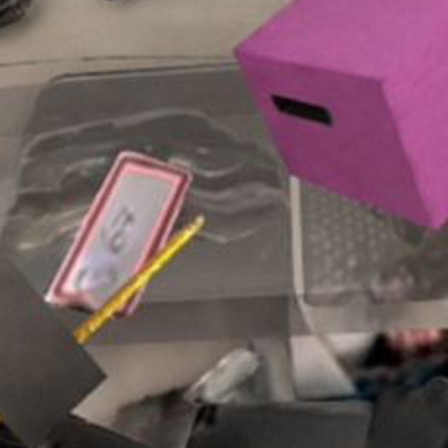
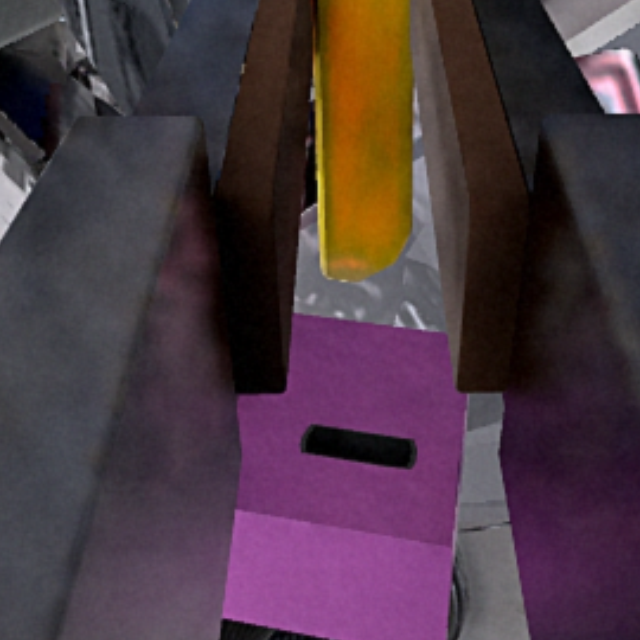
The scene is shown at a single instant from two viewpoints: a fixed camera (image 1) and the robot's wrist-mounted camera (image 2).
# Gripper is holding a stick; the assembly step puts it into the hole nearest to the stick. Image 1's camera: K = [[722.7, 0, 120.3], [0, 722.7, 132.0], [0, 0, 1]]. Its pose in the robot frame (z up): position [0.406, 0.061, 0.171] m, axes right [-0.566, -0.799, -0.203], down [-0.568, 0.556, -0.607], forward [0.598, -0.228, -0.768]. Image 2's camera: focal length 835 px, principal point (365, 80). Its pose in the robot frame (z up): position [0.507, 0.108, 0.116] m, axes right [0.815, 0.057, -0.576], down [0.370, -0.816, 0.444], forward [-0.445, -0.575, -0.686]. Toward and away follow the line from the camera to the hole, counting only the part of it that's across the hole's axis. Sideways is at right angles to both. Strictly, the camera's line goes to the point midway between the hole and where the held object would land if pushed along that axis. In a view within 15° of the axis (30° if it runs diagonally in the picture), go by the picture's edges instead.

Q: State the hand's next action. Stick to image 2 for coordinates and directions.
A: Twist the stick 34.0° clockwise, as seen from its rear end. Shift the stick 1.6 mm left and 3.8 mm towards the camera. Then slide it straight in.

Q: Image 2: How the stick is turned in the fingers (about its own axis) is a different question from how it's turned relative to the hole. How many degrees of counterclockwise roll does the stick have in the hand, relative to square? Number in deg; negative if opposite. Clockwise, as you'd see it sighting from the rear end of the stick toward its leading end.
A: 22.5
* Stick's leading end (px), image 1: (201, 217)
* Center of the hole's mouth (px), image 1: (300, 109)
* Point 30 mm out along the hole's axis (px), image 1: (189, 208)
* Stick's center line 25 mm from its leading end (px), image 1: (101, 311)
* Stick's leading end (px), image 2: (365, 278)
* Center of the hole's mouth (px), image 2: (358, 446)
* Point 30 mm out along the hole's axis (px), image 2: (352, 293)
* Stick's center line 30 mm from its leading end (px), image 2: (363, 71)
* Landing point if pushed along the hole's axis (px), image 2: (368, 422)
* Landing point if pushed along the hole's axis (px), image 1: (304, 124)

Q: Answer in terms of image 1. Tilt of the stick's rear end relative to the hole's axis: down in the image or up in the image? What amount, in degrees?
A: Down, 1.2°
